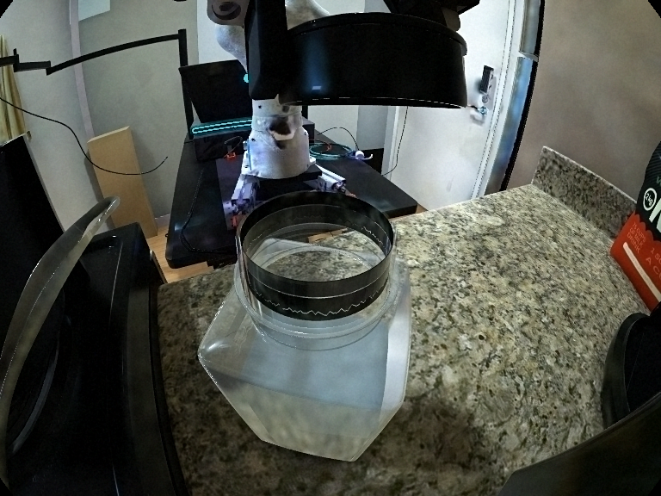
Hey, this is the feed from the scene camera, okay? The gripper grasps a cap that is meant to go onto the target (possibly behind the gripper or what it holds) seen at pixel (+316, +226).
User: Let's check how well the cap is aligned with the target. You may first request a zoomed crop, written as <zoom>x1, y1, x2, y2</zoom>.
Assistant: <zoom>110, 0, 510, 400</zoom>
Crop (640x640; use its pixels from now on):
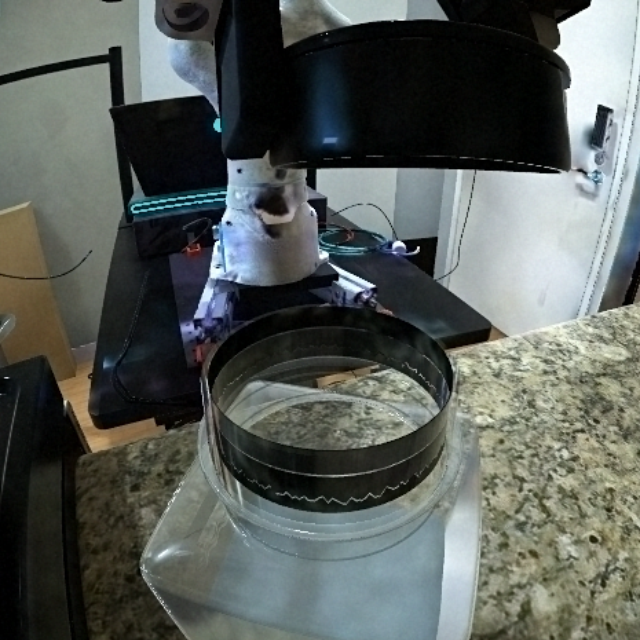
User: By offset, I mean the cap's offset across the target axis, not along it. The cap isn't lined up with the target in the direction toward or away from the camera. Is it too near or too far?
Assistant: Too far
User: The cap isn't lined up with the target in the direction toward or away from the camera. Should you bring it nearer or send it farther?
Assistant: Nearer
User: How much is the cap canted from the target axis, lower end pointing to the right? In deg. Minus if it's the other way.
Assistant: +4
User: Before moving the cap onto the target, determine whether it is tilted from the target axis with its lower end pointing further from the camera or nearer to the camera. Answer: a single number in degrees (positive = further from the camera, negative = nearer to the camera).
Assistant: -11
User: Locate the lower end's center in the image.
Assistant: [420, 164]
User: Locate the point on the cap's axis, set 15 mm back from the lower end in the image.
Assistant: [418, 87]
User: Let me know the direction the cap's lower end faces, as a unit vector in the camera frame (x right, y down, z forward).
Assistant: [0.03, 0.89, 0.46]
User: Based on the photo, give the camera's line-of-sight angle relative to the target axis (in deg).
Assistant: 56°
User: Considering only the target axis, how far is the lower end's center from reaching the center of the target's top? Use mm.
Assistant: 34.5 mm
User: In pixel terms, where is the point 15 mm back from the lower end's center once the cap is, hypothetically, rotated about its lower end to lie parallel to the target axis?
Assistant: [426, 86]
